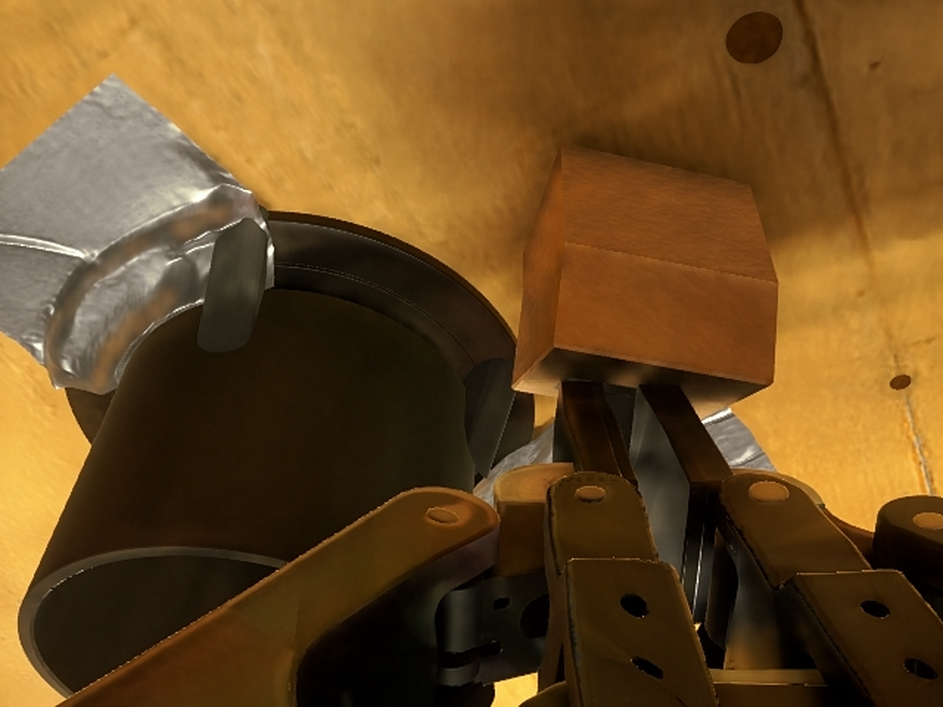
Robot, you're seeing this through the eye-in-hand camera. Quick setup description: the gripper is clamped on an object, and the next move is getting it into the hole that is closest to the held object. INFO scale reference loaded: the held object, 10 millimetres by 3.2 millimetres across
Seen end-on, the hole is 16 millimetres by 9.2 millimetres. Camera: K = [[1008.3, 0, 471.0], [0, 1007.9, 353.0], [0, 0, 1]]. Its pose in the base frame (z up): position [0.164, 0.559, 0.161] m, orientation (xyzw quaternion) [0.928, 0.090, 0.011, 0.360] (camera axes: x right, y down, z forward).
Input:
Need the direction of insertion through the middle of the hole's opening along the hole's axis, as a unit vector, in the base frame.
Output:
[0.00, 0.53, -0.85]
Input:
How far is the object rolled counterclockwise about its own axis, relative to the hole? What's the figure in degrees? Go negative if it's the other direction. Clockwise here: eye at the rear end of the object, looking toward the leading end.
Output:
19
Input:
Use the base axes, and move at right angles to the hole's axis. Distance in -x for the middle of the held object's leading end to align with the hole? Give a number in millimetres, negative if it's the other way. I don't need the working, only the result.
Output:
0.5
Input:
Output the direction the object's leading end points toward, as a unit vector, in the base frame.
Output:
[-0.11, 0.51, -0.85]
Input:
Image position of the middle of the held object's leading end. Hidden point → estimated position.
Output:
(610, 394)
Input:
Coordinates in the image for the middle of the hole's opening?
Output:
(608, 391)
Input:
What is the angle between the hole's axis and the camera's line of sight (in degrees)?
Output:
75 degrees
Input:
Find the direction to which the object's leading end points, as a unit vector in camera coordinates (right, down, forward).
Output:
[0.02, -0.96, 0.28]
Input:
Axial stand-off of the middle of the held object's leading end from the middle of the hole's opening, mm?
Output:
0.5 mm
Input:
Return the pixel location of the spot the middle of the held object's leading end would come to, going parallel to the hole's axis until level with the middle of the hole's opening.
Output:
(611, 391)
